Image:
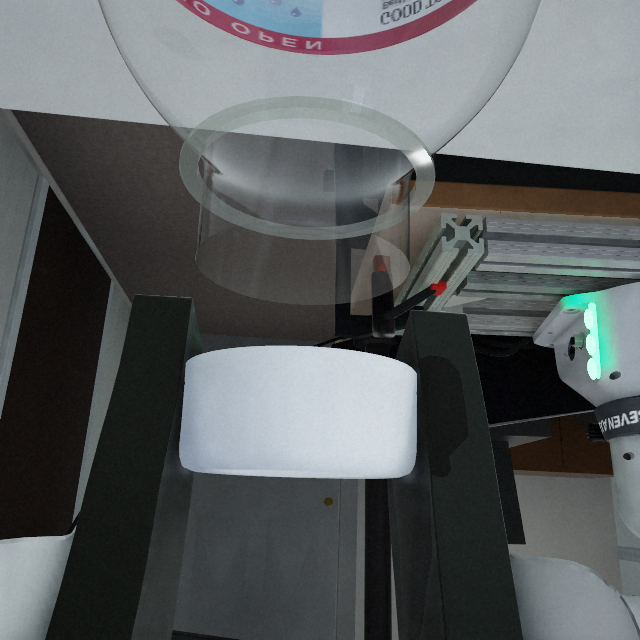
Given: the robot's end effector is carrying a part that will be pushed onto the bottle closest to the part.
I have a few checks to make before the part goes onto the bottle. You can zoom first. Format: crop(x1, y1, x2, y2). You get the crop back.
crop(130, 130, 490, 490)
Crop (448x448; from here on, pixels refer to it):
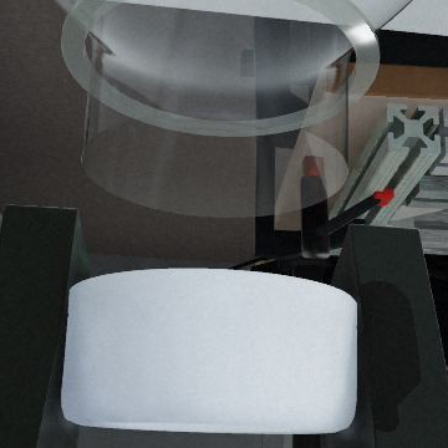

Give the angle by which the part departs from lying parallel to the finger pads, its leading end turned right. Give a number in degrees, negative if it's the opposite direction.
-1

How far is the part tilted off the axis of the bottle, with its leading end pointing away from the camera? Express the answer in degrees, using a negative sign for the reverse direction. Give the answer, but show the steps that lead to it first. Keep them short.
Leading end at [212, 303]
10 mm back along its center line: [208, 409]
If it were straight, that would be at [206, 408]
The difference has a component of 0.1 px away from the camera
At about 0.78 px/mm, that's 0.1 / 0.78 = 0.1 mm
Its back end leans asin(0.1 / 10) = 1° that way, so its leading end points toward the camera
Final answer: -1

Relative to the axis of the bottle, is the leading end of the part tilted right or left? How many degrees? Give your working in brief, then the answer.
Leading end at [212, 303]
10 mm back along its center line: [208, 409]
If it were straight, that would be at [206, 408]
The difference has a component of 1.4 px right
At about 10.73 px/mm, that's 1.4 / 10.73 = 0.1 mm
Its back end leans asin(0.1 / 10) = 1° that way, so its leading end points left
Final answer: Left, 1°

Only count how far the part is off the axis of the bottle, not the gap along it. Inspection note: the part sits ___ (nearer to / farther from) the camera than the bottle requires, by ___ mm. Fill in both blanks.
Farther from, 12.3 mm

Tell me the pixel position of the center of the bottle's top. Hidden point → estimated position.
[215, 174]

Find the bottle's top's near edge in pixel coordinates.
[217, 111]

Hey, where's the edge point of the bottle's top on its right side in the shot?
[347, 181]

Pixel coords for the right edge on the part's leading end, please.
[356, 309]

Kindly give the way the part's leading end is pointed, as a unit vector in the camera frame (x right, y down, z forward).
[0.03, -0.96, 0.29]

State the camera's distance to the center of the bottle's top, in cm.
6.1 cm

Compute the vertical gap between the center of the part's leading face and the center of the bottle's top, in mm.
8.5 mm

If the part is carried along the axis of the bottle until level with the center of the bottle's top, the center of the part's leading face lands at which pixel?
[216, 221]

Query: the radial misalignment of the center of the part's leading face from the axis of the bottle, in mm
12.3 mm
